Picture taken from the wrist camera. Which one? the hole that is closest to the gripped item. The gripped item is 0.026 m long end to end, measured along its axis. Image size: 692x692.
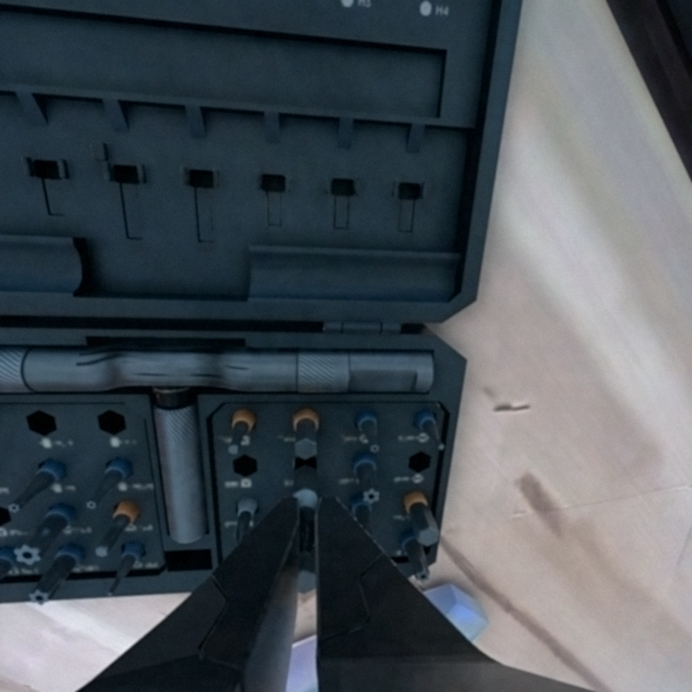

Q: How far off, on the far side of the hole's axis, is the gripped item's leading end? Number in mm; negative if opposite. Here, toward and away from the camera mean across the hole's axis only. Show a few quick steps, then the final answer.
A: Leading end at (305, 474), hole at (305, 464)
Gap along the axis ≈ 8.6 mm
Pushed straight in, it lands at (305, 456)
Its miss has a component of 8.4 px closer to the camera
Scale that way ≈ 2.82 px/mm
Offset = 8.4 / 2.82 = 3.0 mm
=> -3.0

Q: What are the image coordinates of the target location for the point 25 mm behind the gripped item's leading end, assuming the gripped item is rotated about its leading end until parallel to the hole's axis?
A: (304, 549)

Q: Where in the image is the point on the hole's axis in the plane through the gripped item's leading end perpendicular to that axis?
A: (305, 483)
